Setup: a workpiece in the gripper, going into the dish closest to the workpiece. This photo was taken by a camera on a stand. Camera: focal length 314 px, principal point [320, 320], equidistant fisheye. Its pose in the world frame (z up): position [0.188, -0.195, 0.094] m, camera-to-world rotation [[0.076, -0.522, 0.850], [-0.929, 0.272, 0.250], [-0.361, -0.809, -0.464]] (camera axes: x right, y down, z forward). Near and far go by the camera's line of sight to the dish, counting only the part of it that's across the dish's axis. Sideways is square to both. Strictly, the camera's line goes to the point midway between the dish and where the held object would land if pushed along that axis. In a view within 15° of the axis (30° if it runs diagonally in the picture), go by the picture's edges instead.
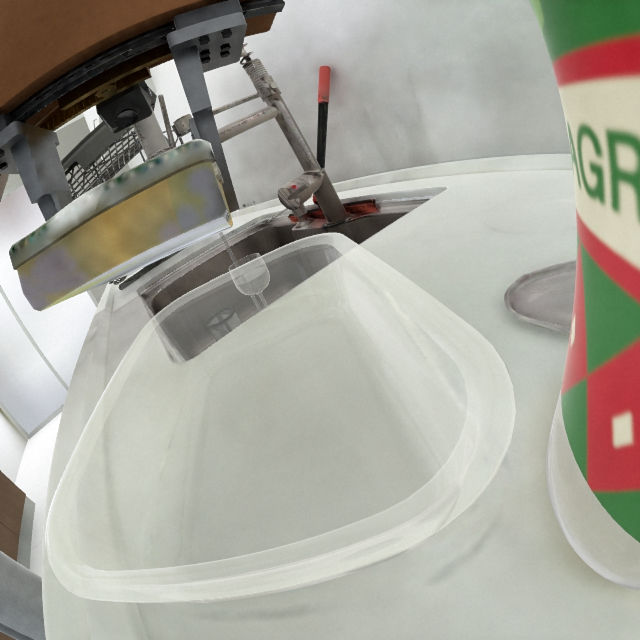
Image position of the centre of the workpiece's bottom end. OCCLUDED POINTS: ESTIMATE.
[158, 255]

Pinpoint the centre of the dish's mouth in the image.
[223, 332]

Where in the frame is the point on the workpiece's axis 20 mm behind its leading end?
[140, 208]

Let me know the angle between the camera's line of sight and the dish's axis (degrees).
69°

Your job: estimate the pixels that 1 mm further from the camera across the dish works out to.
1.0

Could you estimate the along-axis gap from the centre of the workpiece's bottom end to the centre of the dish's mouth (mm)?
36.0 mm

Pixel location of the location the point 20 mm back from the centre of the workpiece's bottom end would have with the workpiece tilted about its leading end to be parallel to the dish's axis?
[135, 210]

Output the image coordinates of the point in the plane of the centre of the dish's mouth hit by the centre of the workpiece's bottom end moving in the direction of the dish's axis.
[202, 330]

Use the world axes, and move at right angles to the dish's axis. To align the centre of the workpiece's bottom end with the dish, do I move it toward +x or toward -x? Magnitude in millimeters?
-x, 8.1 mm

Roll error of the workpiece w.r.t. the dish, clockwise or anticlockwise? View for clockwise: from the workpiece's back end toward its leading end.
anticlockwise

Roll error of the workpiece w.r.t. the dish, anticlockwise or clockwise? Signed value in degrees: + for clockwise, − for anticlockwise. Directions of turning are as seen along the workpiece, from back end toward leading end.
-6

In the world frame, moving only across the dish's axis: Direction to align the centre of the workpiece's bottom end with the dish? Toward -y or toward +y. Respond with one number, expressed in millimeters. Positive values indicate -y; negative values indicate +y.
14.2

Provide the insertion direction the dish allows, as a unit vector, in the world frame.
[0.00, 0.00, -1.00]

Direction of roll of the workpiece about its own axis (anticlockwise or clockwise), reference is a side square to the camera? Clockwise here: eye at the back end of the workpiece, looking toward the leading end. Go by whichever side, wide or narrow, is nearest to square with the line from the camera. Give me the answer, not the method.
clockwise

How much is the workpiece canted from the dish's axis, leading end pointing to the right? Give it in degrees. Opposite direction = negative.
-6

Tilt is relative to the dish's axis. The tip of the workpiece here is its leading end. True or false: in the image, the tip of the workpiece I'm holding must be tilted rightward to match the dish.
True

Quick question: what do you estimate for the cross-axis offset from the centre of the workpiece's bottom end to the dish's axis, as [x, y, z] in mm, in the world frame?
[-8.1, -14.2, 0.0]

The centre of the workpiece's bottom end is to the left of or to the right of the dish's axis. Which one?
left

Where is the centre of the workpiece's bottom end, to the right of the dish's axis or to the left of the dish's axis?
left

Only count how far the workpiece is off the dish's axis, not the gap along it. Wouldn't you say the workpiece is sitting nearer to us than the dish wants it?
No

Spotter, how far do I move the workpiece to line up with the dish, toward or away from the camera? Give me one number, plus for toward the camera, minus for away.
+15.0 mm

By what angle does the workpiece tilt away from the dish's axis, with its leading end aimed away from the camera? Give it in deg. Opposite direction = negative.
-7

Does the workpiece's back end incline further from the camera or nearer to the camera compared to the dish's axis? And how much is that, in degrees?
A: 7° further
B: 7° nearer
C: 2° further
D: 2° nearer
A

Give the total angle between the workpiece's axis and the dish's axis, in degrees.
9°
